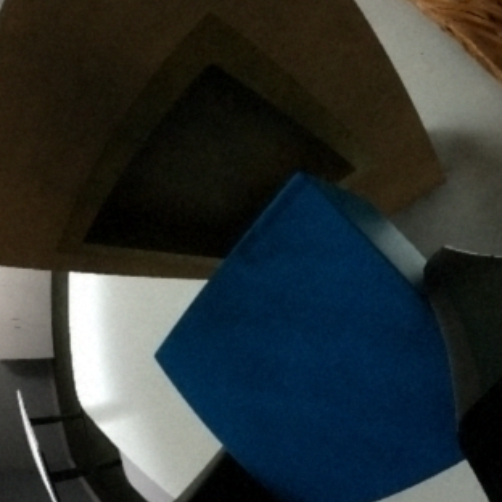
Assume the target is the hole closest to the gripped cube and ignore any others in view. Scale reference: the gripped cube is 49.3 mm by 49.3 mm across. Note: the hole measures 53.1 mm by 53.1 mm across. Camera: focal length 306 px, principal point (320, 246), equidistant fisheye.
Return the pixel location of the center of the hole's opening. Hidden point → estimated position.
(222, 199)

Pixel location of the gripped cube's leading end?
(273, 266)

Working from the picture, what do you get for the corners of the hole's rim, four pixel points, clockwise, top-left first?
(210, 62), (357, 169), (231, 259), (81, 242)

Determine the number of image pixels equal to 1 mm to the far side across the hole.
2.3

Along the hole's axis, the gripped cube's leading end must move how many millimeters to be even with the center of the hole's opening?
18.4 mm

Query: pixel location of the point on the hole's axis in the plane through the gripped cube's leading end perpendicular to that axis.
(244, 267)

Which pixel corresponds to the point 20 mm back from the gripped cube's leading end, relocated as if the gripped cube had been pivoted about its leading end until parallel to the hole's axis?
(305, 346)

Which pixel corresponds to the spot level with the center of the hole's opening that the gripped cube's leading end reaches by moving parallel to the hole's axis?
(250, 203)

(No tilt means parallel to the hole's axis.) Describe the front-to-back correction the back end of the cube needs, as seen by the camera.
Leaning toward the camera

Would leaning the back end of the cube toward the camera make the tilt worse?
No

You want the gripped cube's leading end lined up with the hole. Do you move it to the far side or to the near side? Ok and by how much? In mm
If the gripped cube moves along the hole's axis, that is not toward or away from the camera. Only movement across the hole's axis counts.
5.7 mm to the near side

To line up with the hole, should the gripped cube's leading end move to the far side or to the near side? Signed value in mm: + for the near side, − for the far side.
5.7

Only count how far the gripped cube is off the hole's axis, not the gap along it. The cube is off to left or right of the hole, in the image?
Right

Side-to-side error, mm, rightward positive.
6.4 mm

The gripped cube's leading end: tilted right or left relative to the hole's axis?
left

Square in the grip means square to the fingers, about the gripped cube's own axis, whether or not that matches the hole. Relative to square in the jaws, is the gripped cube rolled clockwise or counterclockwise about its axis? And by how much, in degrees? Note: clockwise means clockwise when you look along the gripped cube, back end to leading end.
1 degree clockwise

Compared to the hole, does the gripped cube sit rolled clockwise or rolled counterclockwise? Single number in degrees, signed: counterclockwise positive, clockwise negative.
-3
